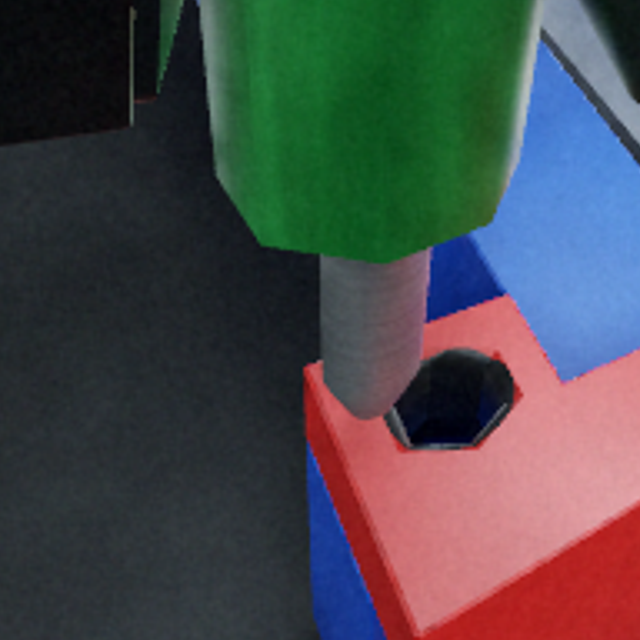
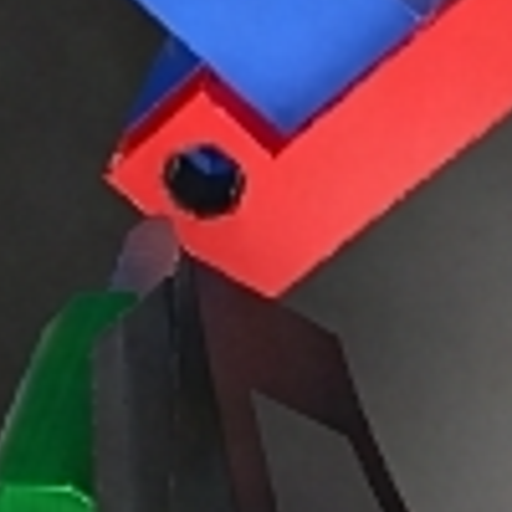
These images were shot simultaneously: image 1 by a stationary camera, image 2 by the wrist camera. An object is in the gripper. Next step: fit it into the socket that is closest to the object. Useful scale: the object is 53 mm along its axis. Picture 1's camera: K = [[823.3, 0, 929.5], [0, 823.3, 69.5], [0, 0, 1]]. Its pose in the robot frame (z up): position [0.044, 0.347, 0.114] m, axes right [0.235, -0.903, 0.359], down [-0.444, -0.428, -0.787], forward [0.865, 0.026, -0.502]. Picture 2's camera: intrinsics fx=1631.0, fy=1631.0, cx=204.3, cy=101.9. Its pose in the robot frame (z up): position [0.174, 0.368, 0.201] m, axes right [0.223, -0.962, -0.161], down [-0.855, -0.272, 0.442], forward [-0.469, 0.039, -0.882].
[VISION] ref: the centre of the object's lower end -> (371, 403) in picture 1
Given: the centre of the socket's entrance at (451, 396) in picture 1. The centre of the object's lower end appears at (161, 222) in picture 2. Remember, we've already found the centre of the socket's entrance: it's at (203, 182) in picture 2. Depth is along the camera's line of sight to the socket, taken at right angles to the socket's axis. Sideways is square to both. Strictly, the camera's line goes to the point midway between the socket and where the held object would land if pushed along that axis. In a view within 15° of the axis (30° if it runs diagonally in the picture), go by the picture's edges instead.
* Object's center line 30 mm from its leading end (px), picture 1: (384, 102)
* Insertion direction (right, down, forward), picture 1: [-0.36, 0.79, 0.50]
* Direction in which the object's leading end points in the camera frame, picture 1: [-0.37, 0.78, 0.51]
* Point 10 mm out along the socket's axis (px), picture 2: (187, 227)
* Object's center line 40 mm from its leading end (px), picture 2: (83, 451)
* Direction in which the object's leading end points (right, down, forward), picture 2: [0.15, -0.45, 0.88]
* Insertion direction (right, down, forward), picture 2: [0.16, -0.44, 0.88]
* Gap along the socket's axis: 3.0 mm
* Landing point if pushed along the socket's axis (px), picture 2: (166, 209)
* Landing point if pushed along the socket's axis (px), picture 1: (370, 426)
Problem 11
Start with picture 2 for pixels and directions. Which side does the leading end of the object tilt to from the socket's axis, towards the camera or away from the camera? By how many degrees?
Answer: 0 deg
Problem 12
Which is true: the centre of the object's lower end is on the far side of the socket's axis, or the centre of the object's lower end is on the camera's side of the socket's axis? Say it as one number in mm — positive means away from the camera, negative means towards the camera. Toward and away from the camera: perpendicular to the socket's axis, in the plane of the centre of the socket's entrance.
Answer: 4.9
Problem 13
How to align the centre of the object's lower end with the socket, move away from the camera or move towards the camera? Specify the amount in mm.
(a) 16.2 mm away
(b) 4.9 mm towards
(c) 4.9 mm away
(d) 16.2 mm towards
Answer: b
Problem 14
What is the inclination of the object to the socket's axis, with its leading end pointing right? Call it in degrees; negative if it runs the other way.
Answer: -1
